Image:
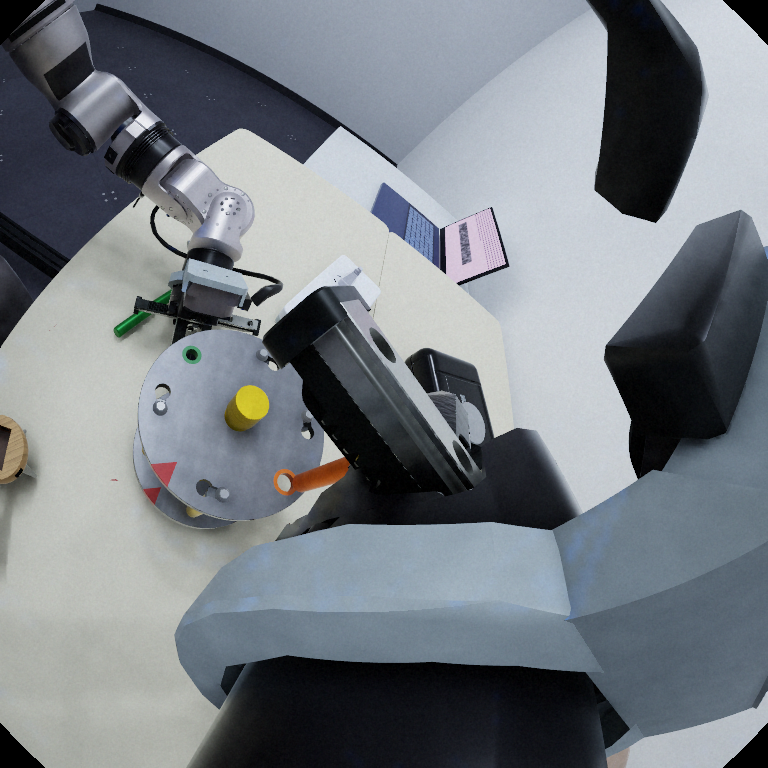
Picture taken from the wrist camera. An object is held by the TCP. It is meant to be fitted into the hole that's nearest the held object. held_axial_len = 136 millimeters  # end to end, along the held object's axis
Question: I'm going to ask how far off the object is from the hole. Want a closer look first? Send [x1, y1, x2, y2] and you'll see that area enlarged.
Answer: [260, 430, 360, 530]
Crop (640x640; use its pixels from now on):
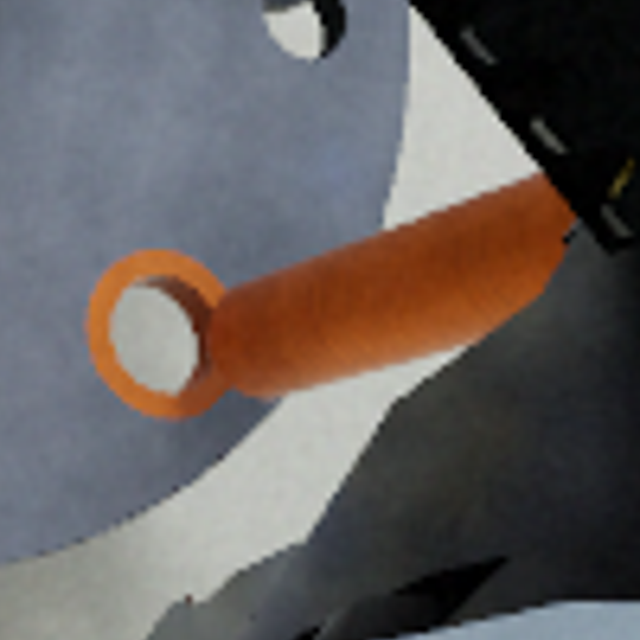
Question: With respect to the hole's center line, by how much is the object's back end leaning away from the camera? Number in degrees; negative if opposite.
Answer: -1
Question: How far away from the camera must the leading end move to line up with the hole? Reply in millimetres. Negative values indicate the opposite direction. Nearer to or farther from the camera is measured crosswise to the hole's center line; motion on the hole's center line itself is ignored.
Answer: -2.0
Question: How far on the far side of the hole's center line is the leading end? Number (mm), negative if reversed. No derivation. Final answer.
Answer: 2.0
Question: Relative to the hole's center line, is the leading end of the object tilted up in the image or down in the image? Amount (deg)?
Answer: 2 deg up
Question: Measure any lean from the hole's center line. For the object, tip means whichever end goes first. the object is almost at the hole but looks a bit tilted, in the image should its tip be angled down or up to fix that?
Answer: its tip should be angled down.
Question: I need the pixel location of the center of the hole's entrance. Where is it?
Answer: [165, 333]
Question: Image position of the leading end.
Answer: [244, 345]
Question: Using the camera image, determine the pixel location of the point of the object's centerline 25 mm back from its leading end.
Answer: [366, 306]
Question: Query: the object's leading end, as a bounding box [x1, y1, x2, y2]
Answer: [200, 297, 287, 393]
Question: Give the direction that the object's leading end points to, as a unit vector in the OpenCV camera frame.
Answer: [-0.64, 0.37, 0.68]
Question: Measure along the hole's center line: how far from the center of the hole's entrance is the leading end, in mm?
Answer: 11.2 mm
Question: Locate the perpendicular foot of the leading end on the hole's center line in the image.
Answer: [212, 314]
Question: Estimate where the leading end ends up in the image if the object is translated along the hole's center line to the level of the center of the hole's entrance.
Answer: [197, 363]
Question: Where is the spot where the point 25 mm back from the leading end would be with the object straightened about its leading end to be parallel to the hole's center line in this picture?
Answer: [367, 297]
